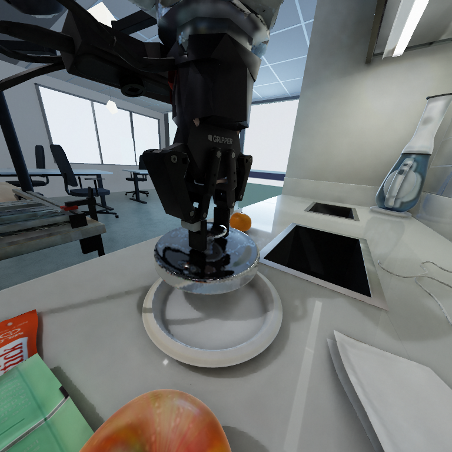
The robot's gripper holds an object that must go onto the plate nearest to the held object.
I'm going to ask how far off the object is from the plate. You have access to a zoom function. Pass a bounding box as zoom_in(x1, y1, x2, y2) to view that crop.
zoom_in(90, 170, 370, 450)
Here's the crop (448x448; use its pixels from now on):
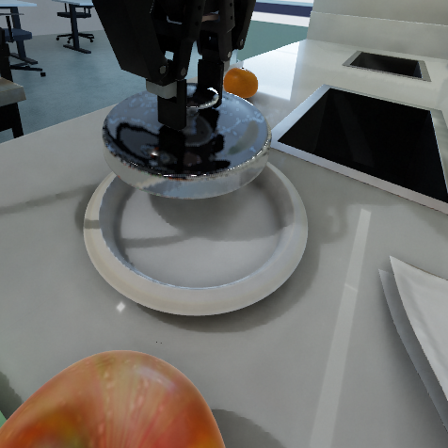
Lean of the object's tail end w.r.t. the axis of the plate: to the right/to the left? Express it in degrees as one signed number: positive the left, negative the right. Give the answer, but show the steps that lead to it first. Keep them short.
Bottom at (189, 137)
30 mm back along its center line: (191, 105)
If it were straight, that would be at (190, 103)
The difference has a component of 0.8 px to the right
At about 1.3 px/mm, that's 0.8 / 1.3 = 0.6 mm
Its tail end leans asin(0.6 / 30) = 1° that way, so its bottom points to the left
=> -1
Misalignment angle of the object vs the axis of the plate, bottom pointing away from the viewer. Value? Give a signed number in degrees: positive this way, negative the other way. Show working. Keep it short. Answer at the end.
If it were straight, the object would be seen about 60° from end-on
It's seen about 55° from end-on
Its tail end leans 60 - 55 = 5° toward the viewer, so its bottom points away from the viewer
=> 5
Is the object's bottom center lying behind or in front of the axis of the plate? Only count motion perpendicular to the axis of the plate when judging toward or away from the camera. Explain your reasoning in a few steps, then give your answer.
Bottom at (189, 137), plate at (200, 194)
Gap along the axis ≈ 26.2 mm
Pushed straight on, it lands at (188, 164)
Its miss has a component of 29.8 px away from the viewer
Scale that way ≈ 0.83 px/mm
Offset = 29.8 / 0.83 = 35.9 mm
=> behind
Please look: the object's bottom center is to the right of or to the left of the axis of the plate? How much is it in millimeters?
11.0 mm left
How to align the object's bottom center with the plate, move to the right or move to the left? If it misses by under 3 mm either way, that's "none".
right
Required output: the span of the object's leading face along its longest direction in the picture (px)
165
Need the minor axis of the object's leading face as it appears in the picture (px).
100
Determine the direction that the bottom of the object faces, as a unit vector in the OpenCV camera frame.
[-0.09, 0.90, 0.42]
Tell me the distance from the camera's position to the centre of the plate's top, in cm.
21.3 cm
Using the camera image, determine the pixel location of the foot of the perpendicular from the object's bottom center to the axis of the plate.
(202, 164)
